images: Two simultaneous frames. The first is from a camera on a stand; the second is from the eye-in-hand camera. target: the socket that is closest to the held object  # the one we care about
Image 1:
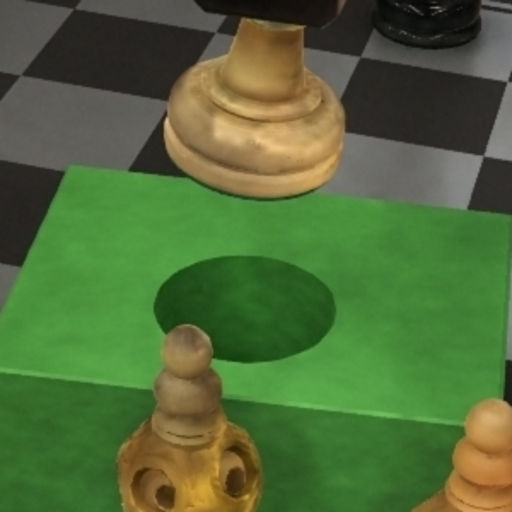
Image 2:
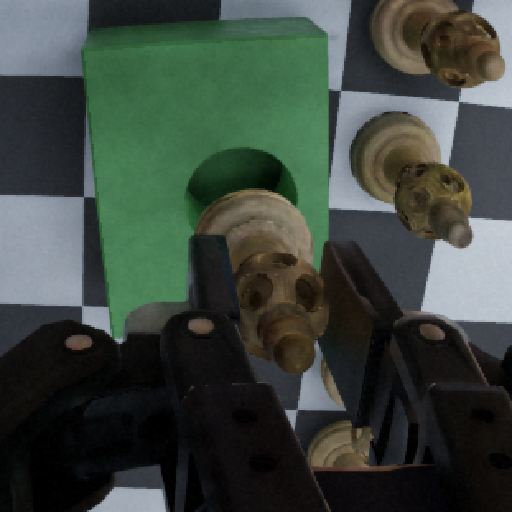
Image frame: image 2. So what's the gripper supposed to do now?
Tilt the held object's tail end 2° to the left and 6° away from the viewer, pivoting on its leading end. Then slide it straight in.
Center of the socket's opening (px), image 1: (245, 306)
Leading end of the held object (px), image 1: (250, 152)
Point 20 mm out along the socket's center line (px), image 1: (248, 209)
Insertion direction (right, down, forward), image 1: [-0.07, 0.77, 0.63]
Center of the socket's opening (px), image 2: (241, 201)
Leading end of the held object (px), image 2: (250, 244)
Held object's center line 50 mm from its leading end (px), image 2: (278, 321)
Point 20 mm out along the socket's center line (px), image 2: (248, 228)
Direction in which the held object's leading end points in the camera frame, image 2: [-0.03, -0.36, 0.93]
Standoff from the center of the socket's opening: 30.7 mm
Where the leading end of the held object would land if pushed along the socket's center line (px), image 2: (239, 201)
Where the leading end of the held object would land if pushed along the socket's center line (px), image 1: (246, 305)
